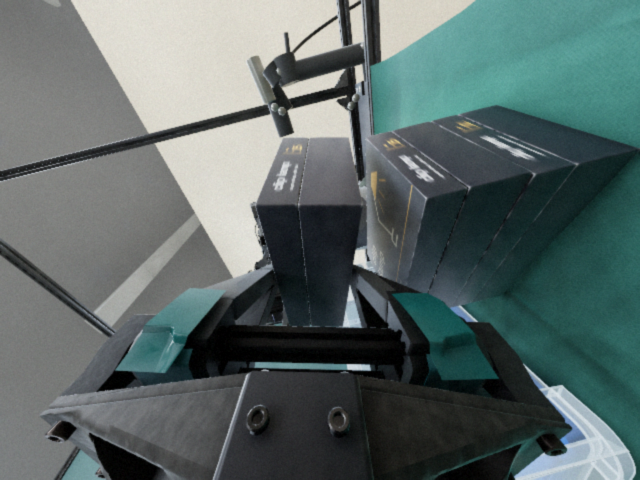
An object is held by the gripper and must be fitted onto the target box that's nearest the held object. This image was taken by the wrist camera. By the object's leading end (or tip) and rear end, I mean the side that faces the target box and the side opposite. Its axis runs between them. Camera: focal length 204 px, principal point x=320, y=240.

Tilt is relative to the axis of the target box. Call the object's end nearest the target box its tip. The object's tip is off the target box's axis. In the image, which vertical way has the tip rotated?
Down

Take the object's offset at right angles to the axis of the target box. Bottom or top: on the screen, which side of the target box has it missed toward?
top

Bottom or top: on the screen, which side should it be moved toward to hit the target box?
bottom
